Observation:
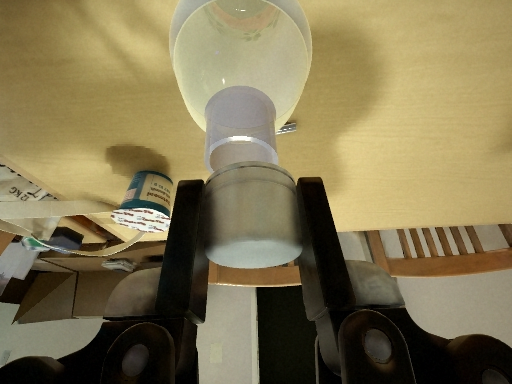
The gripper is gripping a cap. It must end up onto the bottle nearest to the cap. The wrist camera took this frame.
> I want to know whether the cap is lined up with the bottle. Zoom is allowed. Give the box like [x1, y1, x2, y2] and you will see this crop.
[150, 90, 350, 290]
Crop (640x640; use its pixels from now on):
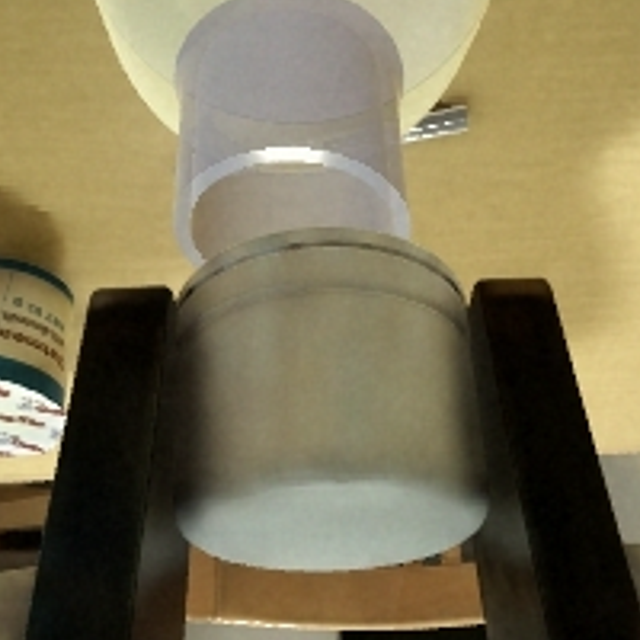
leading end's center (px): (320, 316)
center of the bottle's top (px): (294, 236)
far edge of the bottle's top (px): (296, 303)
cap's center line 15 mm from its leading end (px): (324, 443)
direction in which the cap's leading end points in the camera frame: [-0.04, -0.84, 0.53]
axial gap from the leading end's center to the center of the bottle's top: 5.4 mm
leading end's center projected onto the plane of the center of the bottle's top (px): (319, 276)
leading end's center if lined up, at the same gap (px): (294, 277)
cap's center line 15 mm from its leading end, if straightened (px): (322, 443)

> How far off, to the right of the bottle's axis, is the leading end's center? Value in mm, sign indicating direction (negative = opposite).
2.7

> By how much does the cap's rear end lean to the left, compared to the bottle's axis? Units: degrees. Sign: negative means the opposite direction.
-1

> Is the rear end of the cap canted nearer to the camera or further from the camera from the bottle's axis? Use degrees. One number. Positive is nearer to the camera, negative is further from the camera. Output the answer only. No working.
0

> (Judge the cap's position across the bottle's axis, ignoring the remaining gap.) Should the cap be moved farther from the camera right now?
No

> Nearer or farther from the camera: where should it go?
nearer
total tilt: 1°
